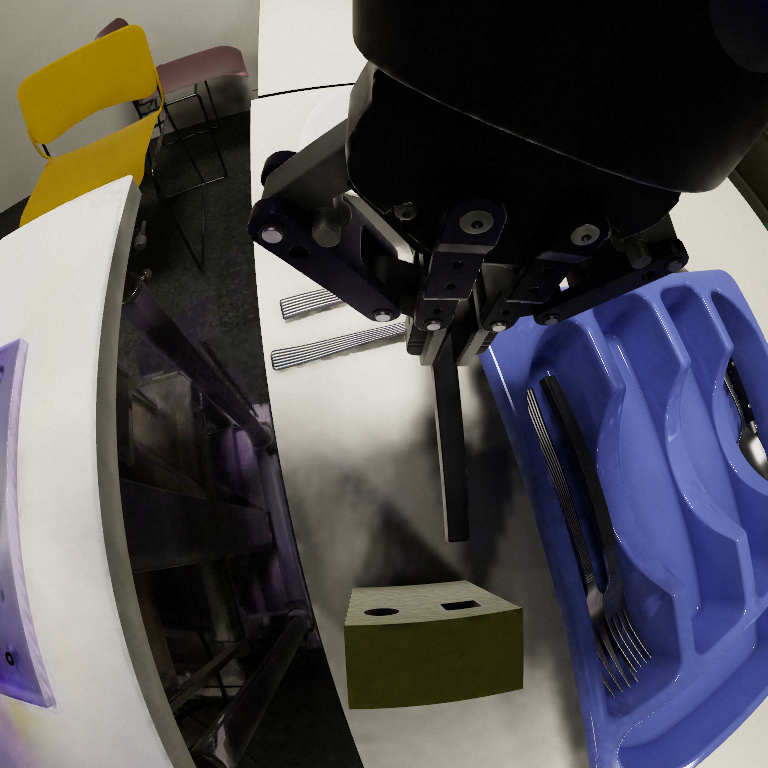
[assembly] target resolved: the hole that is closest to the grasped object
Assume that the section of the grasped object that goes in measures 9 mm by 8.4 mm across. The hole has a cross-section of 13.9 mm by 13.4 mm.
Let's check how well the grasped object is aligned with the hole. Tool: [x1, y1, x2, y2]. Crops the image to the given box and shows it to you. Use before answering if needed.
[370, 480, 530, 640]
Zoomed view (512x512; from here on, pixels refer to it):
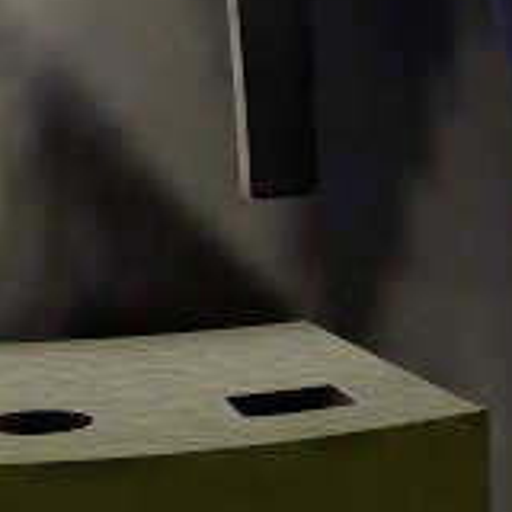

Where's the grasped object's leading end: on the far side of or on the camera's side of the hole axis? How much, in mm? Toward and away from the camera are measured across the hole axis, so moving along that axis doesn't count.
far side, 4.8 mm

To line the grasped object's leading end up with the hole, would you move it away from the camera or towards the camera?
towards

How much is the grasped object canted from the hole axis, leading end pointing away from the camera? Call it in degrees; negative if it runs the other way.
+1

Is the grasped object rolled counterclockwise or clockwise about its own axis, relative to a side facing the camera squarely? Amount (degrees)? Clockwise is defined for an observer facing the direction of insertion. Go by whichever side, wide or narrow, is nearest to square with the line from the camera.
counterclockwise, 11°

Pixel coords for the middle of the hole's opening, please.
[289, 401]

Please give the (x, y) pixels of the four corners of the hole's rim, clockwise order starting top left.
[223, 396], [330, 384], [360, 404], [244, 418]

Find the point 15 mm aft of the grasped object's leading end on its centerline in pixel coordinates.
[272, 79]

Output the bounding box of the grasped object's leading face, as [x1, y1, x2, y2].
[240, 191, 319, 200]

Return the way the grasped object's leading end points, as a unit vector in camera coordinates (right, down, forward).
[0.04, 0.94, -0.34]

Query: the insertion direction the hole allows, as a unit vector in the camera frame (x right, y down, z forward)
[0.04, 0.93, -0.36]

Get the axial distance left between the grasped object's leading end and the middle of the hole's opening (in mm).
25.9 mm

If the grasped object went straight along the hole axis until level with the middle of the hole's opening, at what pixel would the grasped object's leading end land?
[288, 392]

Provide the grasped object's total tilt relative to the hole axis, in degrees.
1°
